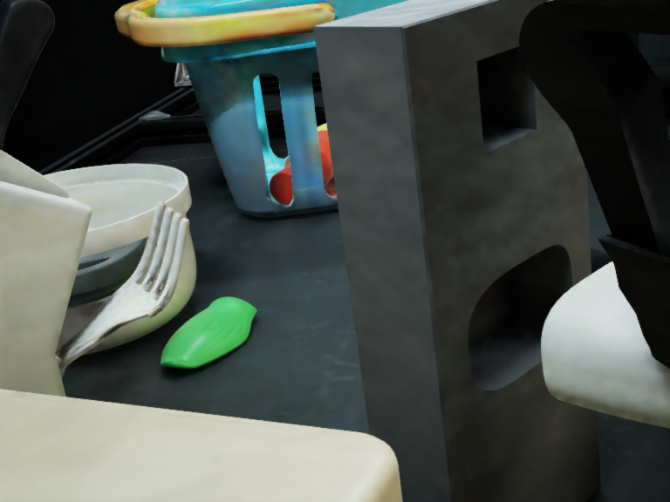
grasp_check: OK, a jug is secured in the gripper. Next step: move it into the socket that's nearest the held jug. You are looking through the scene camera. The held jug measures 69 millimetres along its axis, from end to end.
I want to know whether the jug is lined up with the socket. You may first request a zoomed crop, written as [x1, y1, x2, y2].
[360, 160, 670, 470]
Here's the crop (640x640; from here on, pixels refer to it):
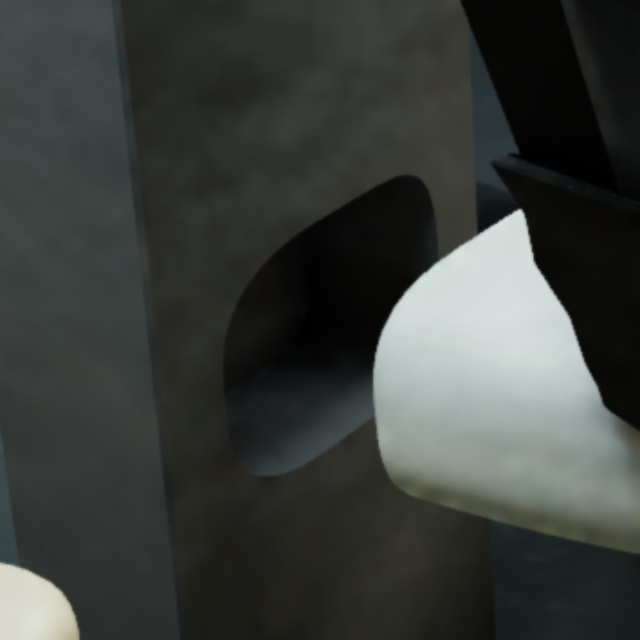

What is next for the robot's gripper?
Shift the jug 1.6 mm toward the bottom of the picture. Then slide it straight in.
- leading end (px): [473, 346]
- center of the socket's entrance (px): [338, 327]
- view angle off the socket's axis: 58 degrees
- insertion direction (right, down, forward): [-0.71, -0.16, 0.69]
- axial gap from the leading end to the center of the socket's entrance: 18.7 mm
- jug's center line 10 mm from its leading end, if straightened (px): [551, 365]
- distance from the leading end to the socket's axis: 1.8 mm
